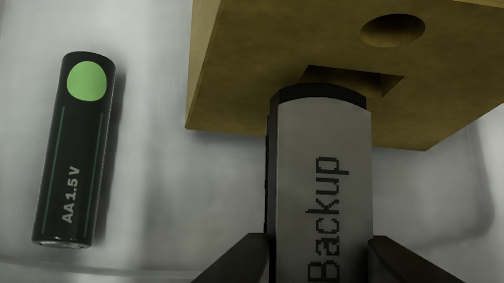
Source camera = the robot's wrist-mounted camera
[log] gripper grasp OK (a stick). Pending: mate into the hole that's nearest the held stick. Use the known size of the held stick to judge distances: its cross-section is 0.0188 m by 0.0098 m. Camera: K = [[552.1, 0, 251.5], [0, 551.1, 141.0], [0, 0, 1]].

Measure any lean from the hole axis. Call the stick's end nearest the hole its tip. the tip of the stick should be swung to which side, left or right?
left
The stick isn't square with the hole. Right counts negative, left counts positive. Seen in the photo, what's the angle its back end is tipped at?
2°
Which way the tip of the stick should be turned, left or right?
It should be turned to the left.
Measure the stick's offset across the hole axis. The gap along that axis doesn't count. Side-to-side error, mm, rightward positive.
-6.1 mm
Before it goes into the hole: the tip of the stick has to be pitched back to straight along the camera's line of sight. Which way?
Away from the lens
